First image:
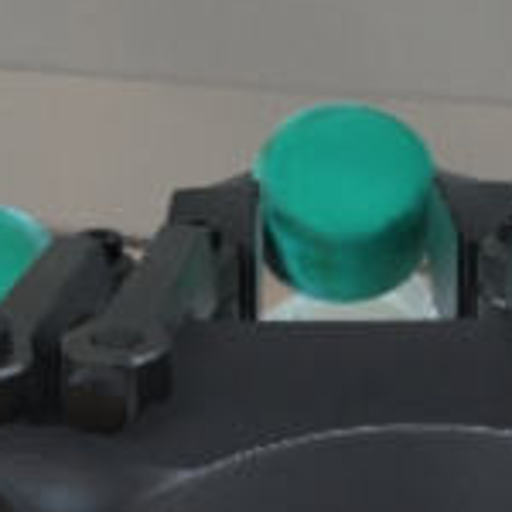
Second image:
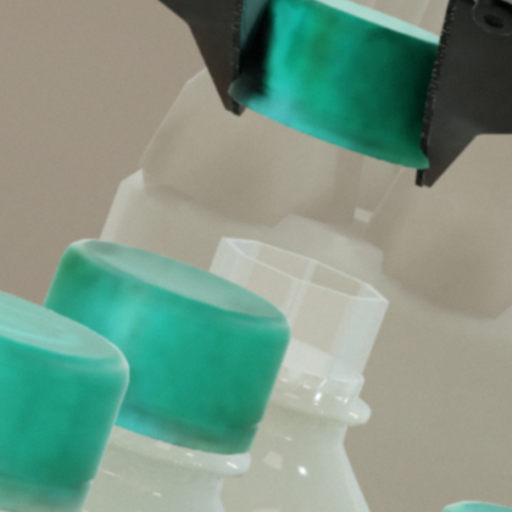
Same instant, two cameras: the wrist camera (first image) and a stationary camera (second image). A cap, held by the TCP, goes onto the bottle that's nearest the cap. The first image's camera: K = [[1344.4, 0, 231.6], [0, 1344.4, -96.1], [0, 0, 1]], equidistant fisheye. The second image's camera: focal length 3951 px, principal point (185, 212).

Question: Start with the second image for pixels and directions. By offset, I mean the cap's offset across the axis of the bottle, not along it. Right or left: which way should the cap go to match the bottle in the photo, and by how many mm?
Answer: Right, 4 mm
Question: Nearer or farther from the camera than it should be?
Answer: farther
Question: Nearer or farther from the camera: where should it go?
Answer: nearer
